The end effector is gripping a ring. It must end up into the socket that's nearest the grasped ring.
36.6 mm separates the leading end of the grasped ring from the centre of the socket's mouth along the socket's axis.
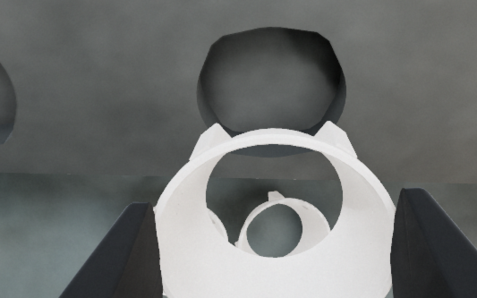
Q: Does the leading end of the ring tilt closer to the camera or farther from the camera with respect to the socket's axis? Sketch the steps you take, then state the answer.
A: If it were straight, the ring would be seen about 41° from end-on
It's seen about 28° from end-on
Its back end leans 41 - 28 = 13° closer to the camera, so its leading end points farther from the camera
=> farther
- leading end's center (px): (273, 199)
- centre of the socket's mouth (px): (271, 97)
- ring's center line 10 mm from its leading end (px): (273, 227)
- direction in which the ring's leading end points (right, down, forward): [0.05, -0.39, 0.92]
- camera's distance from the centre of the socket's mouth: 13.1 cm
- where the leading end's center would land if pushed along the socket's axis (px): (269, 98)
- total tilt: 13°
